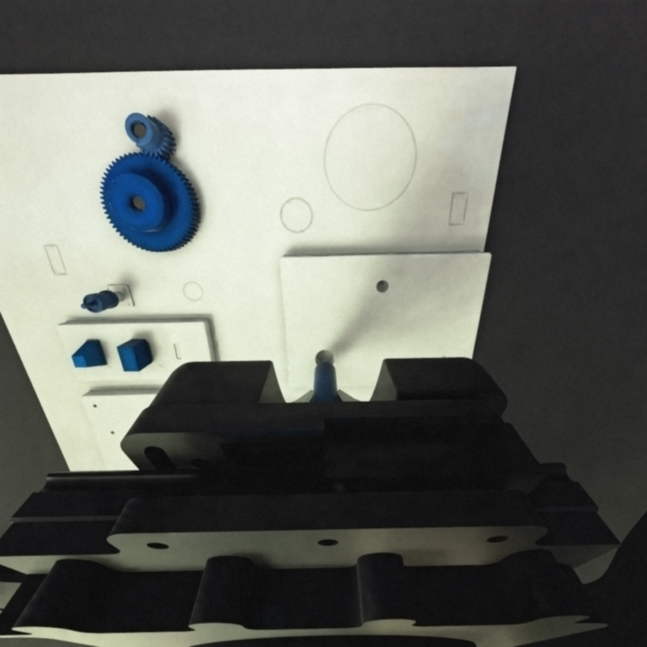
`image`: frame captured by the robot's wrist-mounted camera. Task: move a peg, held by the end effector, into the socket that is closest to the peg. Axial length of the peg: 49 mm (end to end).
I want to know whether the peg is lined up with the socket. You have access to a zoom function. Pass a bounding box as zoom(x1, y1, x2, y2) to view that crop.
zoom(270, 320, 370, 420)
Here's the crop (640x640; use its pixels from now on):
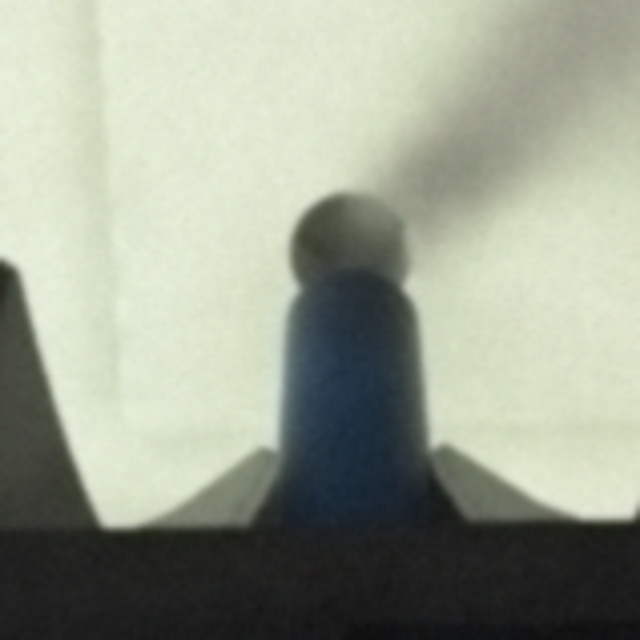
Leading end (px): x=352, y=325
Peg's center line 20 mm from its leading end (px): x=353, y=423
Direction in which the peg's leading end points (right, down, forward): [0.00, -0.34, 0.94]
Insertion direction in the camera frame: [-0.01, -0.31, 0.95]
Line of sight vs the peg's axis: 31°
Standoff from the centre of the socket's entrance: 15.2 mm
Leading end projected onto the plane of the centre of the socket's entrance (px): x=350, y=266

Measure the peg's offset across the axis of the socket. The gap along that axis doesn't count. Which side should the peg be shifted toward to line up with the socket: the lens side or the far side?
the lens side

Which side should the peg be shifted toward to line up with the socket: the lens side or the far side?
the lens side

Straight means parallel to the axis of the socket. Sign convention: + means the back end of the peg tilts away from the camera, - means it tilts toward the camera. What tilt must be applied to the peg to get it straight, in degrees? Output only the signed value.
-2

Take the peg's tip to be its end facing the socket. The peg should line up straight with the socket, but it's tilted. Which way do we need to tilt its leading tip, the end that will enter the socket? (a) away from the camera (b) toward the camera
a
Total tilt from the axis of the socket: 2°
